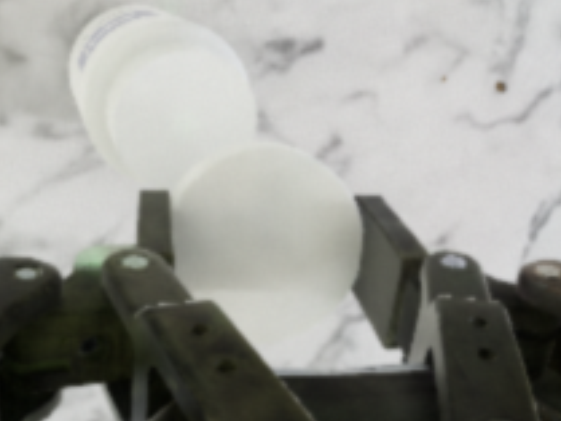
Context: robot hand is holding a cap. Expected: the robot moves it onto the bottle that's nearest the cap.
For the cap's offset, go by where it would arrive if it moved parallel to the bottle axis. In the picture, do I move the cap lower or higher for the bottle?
Move it higher in the picture.
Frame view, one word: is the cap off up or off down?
down
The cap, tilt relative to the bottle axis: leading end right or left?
right
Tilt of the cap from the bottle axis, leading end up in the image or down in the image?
down
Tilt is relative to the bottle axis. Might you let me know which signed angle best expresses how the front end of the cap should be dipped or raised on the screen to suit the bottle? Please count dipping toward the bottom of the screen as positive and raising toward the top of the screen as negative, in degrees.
-9°
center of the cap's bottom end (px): (256, 236)
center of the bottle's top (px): (187, 123)
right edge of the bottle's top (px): (257, 120)
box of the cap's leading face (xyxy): [159, 140, 348, 326]
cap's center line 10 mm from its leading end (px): (263, 247)
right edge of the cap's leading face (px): (349, 231)
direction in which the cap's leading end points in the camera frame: [-0.01, -0.04, 1.00]
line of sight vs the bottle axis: 19°
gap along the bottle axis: 3.41 cm
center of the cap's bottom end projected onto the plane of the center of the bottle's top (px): (218, 191)
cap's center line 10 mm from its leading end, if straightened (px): (270, 252)
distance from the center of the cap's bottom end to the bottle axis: 2.26 cm
